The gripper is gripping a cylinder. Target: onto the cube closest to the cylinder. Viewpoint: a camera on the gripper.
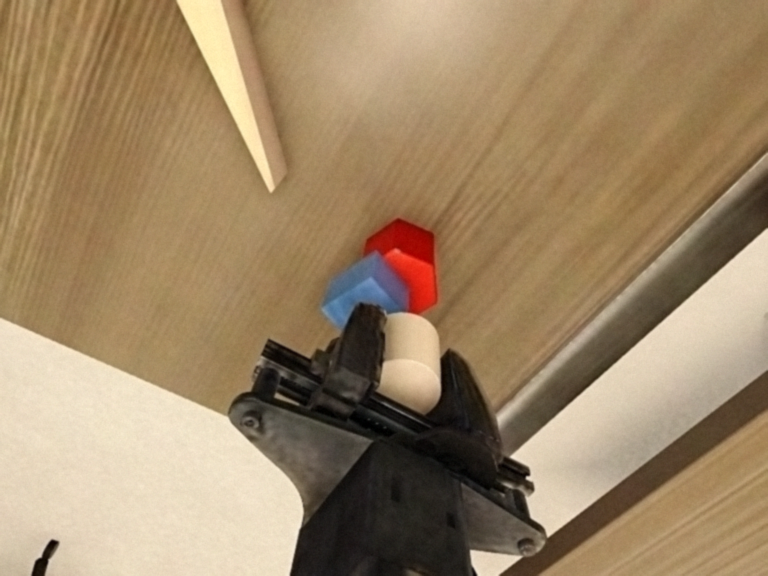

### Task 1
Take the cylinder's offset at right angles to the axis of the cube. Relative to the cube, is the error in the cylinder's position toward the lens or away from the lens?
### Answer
Toward the lens
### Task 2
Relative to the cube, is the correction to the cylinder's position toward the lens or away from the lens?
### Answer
Away from the lens
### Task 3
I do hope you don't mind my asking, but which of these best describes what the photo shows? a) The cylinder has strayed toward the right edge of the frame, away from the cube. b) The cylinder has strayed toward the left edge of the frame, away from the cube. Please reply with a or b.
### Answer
a
